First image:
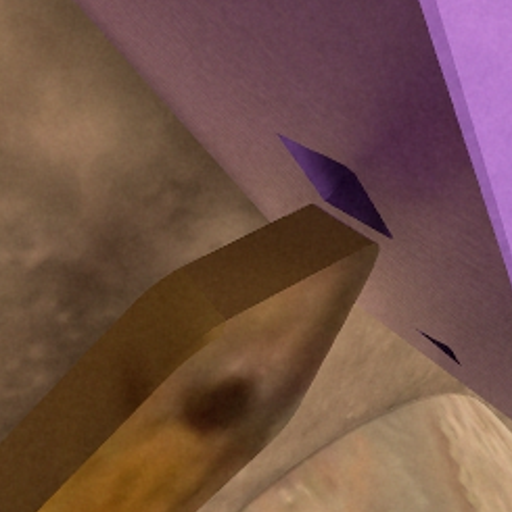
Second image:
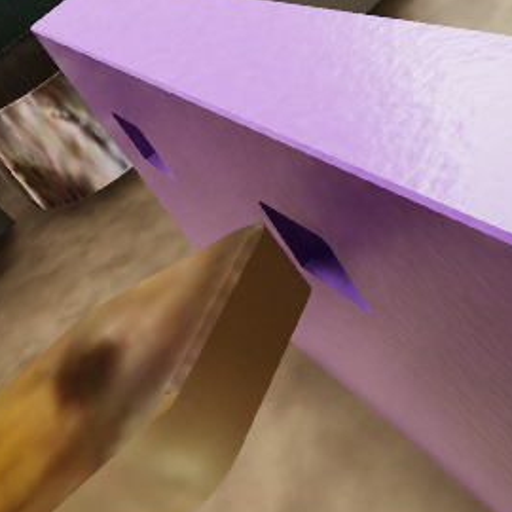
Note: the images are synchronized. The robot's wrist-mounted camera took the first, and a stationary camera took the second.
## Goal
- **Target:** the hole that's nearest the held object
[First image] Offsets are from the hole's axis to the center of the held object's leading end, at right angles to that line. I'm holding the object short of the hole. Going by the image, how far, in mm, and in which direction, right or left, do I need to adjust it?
4.9 mm, left
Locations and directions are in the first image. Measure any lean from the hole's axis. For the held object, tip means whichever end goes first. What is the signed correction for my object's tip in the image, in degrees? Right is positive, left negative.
-1.5°
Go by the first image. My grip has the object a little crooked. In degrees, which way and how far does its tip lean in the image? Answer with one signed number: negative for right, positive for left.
-1.5°
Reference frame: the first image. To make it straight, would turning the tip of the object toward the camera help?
No
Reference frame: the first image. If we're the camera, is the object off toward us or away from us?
toward us
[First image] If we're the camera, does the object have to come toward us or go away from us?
away from us
